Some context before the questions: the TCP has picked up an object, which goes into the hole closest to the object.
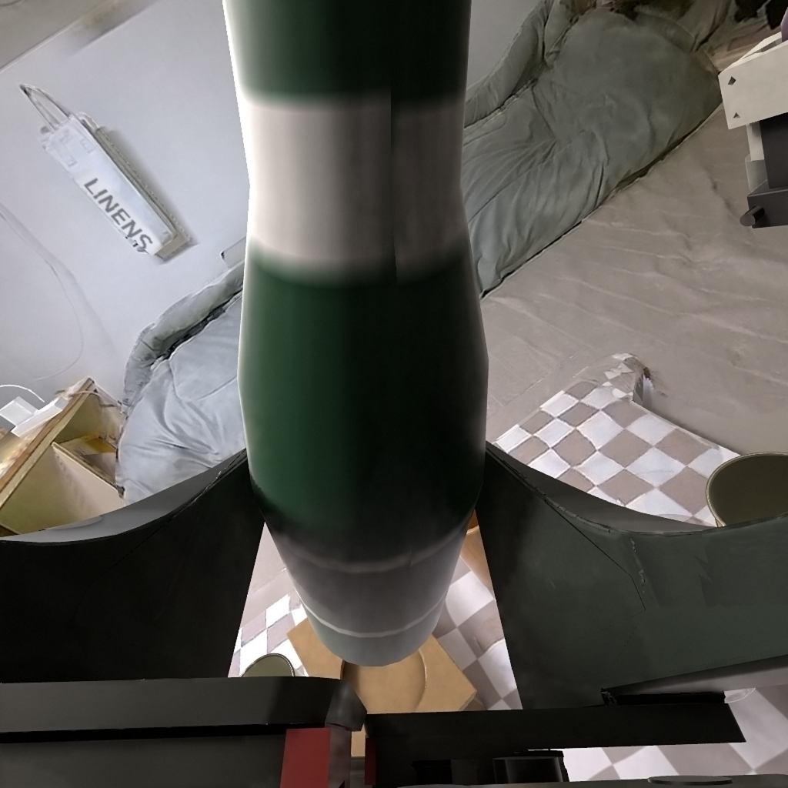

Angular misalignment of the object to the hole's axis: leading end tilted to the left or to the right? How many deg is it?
Left, 2 degrees

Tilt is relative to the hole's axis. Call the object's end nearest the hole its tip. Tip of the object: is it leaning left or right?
Left.

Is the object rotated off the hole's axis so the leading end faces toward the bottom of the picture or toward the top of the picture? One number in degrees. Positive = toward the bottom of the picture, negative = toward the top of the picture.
-3

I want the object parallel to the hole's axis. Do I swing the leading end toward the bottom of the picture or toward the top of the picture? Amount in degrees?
Down, 3 degrees

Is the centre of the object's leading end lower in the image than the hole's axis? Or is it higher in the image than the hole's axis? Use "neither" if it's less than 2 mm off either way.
Lower

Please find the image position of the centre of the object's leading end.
(375, 585)

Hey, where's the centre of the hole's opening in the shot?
(383, 671)

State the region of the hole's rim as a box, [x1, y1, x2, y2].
[340, 624, 426, 726]

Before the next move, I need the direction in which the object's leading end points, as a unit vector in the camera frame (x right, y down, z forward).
[-0.02, 0.70, 0.71]

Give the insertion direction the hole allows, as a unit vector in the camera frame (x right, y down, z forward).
[0.01, 0.74, 0.67]

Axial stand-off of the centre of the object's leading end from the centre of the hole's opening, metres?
Can't tell exactly from nearly end-on: about 0.1510 to 0.1930 m. A side view would help.

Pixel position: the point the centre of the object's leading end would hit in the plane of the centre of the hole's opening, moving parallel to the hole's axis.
(384, 677)
